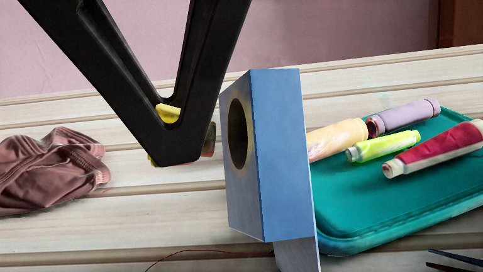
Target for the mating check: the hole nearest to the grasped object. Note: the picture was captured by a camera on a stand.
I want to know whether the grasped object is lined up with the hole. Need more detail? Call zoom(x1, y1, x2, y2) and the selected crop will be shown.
zoom(140, 70, 290, 220)
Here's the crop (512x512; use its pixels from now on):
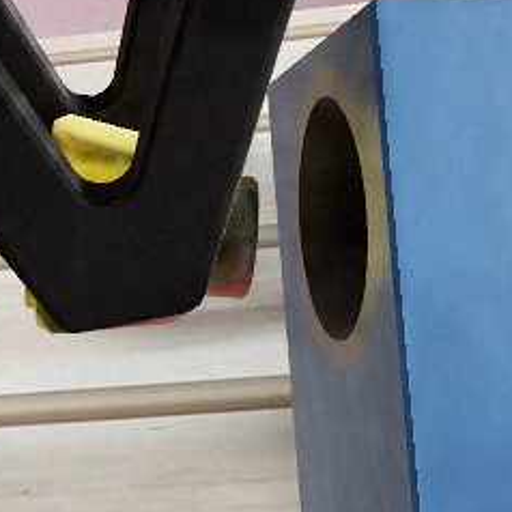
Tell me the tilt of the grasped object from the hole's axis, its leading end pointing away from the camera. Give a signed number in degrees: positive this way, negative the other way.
-6
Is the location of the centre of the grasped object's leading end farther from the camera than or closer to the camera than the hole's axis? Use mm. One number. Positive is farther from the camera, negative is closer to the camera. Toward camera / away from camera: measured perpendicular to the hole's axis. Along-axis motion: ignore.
1.6
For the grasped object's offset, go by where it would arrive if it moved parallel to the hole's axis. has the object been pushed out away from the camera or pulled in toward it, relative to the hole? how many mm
pushed out away from the camera, 1.6 mm
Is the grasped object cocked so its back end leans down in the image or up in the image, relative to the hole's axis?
Up
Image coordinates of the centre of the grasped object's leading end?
(251, 238)
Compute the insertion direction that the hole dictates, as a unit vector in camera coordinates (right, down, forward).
[0.96, -0.06, 0.28]
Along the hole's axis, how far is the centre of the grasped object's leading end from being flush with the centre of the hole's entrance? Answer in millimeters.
8.5 mm
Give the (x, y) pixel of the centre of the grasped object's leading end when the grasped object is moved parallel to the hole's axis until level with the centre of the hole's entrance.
(327, 233)
